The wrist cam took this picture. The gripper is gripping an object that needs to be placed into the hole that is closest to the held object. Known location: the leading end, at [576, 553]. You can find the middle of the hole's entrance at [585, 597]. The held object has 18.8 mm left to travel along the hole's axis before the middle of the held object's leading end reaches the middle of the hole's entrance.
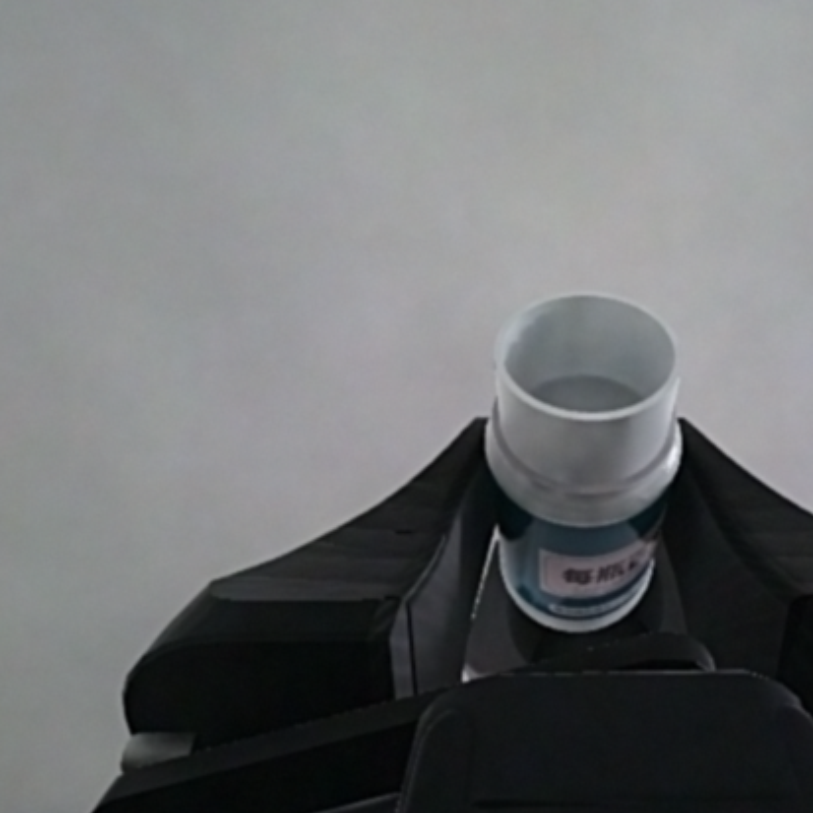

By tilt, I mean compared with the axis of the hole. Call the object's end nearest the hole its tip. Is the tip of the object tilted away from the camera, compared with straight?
Yes

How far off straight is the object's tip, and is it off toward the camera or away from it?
10°, away from the camera

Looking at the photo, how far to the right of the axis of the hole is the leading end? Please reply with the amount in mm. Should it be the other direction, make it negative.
0

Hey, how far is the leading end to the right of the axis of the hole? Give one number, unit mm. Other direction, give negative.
0

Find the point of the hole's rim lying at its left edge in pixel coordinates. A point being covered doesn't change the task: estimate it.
[506, 613]

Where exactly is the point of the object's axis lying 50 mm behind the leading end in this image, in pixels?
[584, 420]

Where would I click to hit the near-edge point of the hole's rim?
[597, 683]

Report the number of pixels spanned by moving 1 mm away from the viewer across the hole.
3.6

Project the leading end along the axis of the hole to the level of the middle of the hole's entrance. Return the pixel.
[583, 598]

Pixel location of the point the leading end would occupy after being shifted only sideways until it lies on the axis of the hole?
[578, 552]

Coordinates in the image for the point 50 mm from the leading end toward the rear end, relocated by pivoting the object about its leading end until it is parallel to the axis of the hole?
[552, 393]
